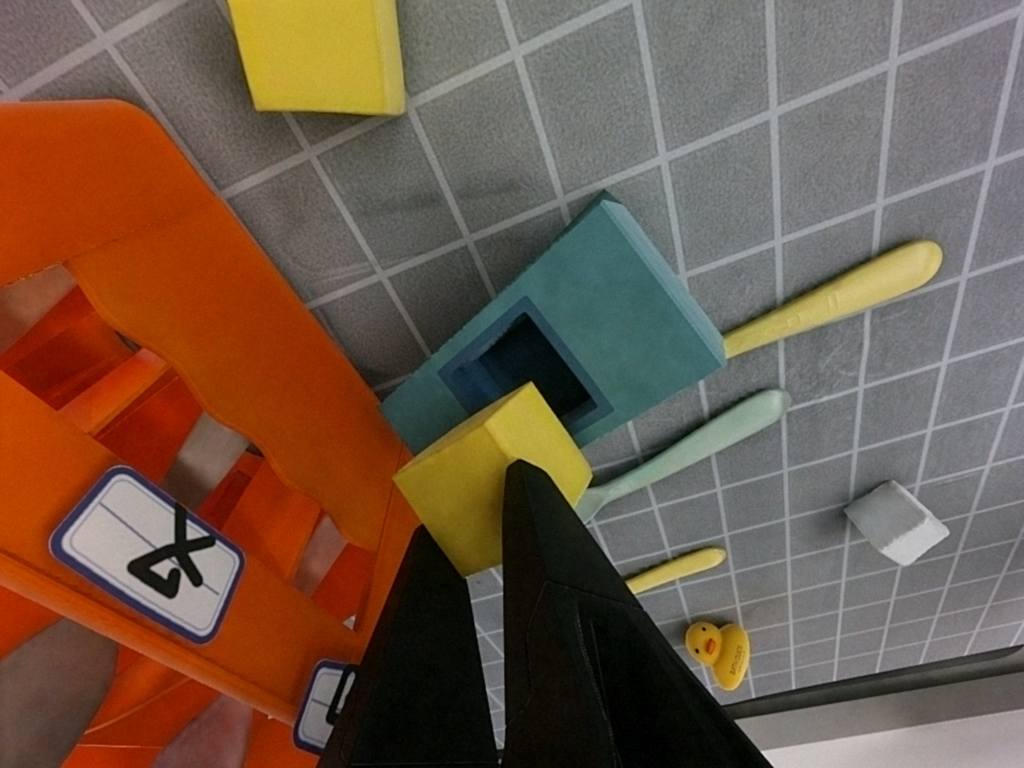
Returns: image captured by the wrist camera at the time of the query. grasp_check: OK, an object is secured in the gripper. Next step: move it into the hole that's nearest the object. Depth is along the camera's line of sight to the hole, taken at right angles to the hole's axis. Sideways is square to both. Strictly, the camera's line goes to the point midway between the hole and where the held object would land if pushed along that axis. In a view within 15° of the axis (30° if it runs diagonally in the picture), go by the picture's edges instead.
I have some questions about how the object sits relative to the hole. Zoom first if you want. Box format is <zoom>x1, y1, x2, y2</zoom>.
<zoom>350, 180, 800, 630</zoom>
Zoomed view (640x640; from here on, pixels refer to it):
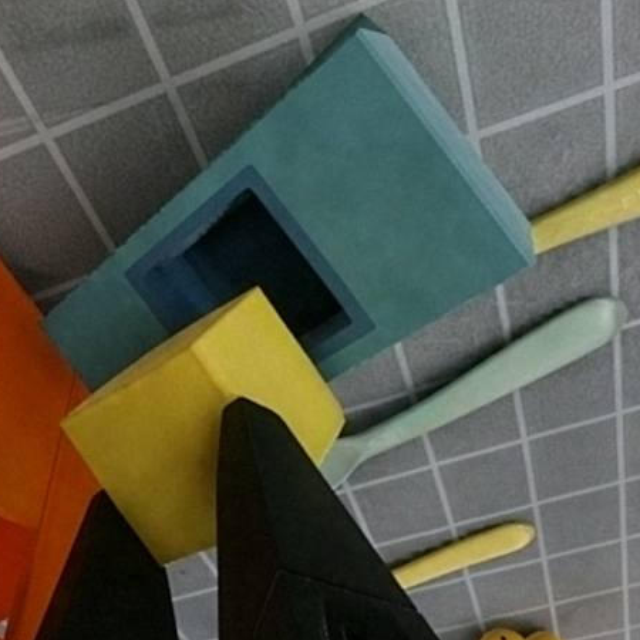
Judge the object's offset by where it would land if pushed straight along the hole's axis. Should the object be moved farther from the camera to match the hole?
No
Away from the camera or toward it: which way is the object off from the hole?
away
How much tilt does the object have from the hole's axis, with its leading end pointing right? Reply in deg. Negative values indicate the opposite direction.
-1
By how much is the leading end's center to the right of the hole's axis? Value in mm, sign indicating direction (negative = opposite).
13.3
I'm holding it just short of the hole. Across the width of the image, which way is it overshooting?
To the right.
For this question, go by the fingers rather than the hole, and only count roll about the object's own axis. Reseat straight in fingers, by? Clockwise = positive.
-6°
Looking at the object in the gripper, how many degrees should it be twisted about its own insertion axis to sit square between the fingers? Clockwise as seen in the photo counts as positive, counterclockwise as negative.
-6°
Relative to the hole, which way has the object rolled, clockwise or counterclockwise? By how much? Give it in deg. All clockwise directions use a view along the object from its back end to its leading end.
clockwise, 4°
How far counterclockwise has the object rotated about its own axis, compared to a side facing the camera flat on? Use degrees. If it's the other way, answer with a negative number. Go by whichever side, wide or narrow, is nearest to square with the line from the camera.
-20
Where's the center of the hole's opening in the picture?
(240, 298)
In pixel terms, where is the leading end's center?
(242, 382)
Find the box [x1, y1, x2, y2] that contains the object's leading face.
[145, 282, 348, 469]
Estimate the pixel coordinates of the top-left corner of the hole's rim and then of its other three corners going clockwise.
(140, 277), (249, 184), (354, 322), (232, 398)
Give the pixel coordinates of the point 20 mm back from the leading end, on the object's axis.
(206, 428)
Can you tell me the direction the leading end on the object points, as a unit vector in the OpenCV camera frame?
[0.37, -0.32, 0.87]
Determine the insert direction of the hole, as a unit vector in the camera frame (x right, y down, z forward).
[0.39, -0.31, 0.87]
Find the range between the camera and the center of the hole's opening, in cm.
13.7 cm
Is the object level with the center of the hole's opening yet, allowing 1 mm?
no
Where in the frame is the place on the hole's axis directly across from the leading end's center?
(232, 305)
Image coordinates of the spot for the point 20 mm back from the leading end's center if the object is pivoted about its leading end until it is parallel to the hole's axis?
(204, 428)
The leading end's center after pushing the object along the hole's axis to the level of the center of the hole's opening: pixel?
(249, 374)
